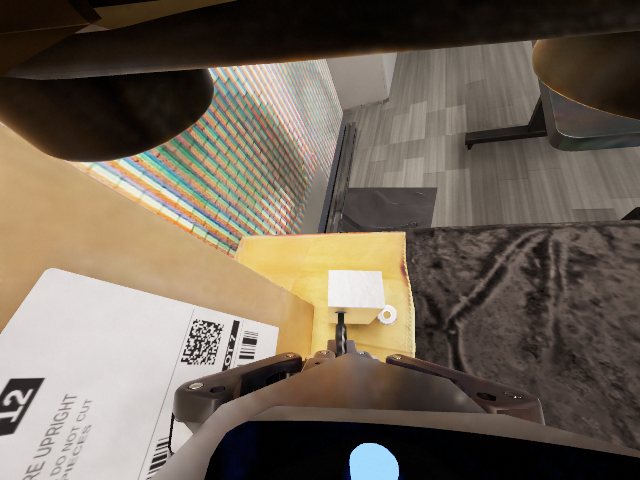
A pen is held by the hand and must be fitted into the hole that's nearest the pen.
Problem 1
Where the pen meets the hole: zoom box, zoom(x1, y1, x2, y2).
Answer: zoom(280, 280, 380, 380)
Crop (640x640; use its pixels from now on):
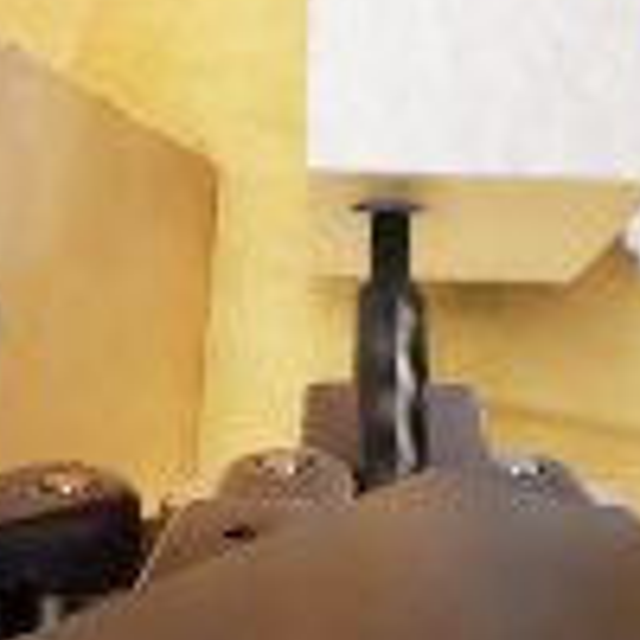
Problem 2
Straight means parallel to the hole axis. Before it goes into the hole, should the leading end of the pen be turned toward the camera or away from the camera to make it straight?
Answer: toward
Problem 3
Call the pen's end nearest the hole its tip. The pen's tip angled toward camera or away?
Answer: away
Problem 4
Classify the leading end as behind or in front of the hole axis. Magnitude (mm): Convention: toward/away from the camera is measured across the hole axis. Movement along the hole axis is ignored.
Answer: Hard to tell from this view: somewhere between 7 mm in front and 11 mm behind. I'd look again from closer, or from another side.
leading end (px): (389, 223)
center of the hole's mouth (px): (389, 208)
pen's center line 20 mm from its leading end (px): (390, 349)
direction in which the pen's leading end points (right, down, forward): [0.07, -0.54, 0.84]
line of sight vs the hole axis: 78.2 degrees
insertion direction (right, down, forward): [0.04, -0.86, 0.50]
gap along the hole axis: 2 mm
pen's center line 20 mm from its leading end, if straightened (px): (390, 375)
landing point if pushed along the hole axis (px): (389, 208)
